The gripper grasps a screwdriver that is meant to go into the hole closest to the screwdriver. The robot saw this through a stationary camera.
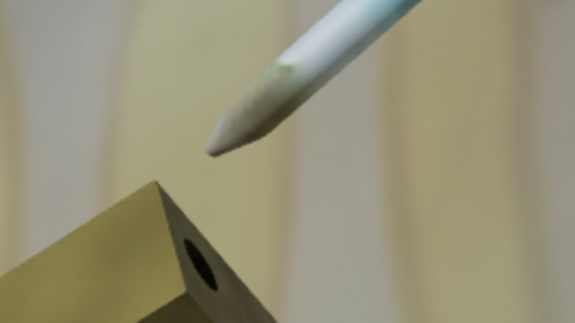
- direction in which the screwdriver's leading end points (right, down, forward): [-0.72, 0.63, 0.30]
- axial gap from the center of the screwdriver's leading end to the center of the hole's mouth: 7.8 mm
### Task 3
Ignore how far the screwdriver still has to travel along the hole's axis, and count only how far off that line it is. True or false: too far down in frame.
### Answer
False
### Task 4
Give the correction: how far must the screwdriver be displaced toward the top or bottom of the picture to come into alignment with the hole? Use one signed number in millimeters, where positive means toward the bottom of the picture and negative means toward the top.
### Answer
+9.8 mm
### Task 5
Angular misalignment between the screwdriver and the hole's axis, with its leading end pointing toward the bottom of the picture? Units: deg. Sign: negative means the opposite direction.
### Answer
+10
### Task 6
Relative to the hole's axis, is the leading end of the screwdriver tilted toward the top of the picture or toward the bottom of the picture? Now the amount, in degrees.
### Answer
down, 10°
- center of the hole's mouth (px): (200, 264)
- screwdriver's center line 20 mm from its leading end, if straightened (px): (364, 54)
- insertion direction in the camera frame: [-0.83, 0.50, 0.25]
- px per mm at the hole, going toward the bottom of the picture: 9.1
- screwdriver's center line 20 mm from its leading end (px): (344, 29)
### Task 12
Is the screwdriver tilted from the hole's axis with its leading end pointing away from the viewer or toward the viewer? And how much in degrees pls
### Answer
away, 3°
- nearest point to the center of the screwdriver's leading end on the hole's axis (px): (259, 228)
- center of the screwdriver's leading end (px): (208, 153)
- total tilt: 10°
